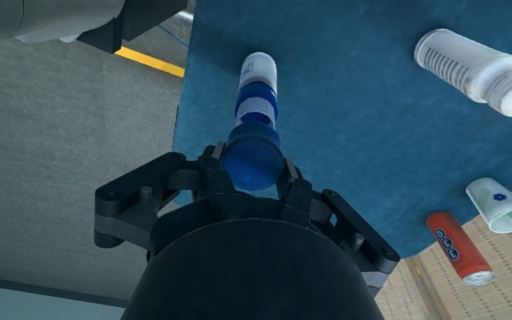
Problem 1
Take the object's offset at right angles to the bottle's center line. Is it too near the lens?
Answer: Yes
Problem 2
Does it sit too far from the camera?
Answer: No.
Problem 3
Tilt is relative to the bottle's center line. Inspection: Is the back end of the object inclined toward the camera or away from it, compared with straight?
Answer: The back end is inclined 6° toward the camera.
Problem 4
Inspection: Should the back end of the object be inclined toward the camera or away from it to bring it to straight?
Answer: The back end should be inclined 6° away from the camera.
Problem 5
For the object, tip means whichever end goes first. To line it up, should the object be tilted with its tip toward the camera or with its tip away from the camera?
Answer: Tilt it 6° with its tip toward the camera.
